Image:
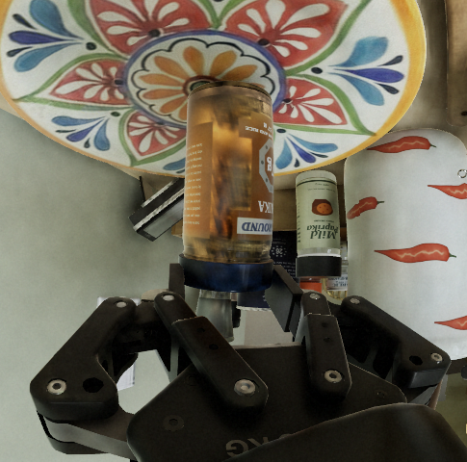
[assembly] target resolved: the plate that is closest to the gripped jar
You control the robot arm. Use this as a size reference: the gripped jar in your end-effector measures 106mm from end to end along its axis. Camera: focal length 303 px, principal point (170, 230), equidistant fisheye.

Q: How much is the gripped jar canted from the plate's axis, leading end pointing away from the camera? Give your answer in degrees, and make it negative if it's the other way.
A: -13
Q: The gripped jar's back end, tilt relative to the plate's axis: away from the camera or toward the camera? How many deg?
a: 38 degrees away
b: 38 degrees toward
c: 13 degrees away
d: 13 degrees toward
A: c
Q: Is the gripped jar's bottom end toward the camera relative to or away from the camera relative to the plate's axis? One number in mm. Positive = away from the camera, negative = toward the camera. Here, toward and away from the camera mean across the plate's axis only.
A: -8.3
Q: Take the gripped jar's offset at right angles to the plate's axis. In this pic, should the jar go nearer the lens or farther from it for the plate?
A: Farther
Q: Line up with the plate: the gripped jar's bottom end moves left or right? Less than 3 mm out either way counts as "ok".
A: left
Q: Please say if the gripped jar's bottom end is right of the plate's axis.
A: yes
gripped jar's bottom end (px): (230, 98)
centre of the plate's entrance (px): (204, 97)
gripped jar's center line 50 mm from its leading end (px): (228, 180)
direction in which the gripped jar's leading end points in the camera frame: [0.05, -1.00, -0.03]
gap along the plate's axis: 5.9 mm
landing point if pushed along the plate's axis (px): (229, 90)
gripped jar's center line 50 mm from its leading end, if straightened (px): (230, 175)
